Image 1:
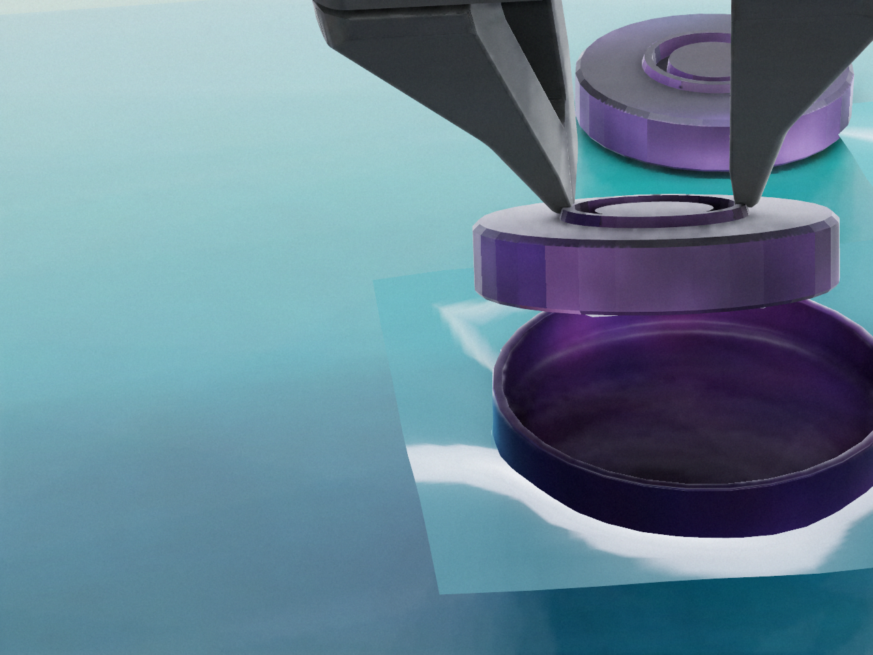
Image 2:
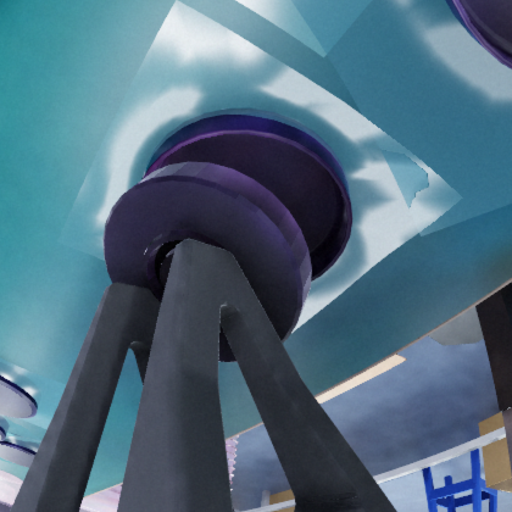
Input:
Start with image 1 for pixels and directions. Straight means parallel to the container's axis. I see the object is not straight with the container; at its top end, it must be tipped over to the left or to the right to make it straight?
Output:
It must be tipped to the right.
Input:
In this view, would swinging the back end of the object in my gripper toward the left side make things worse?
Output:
Yes
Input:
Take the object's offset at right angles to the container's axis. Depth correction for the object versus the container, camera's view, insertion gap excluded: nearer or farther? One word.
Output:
nearer
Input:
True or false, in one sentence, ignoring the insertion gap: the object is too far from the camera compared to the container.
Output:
True, it is too far from the camera.
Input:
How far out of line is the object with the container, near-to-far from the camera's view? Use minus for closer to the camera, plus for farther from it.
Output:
+4.1 mm
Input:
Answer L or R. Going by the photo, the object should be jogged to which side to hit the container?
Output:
R
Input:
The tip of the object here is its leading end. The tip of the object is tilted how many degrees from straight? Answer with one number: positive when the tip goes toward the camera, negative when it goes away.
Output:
+20°
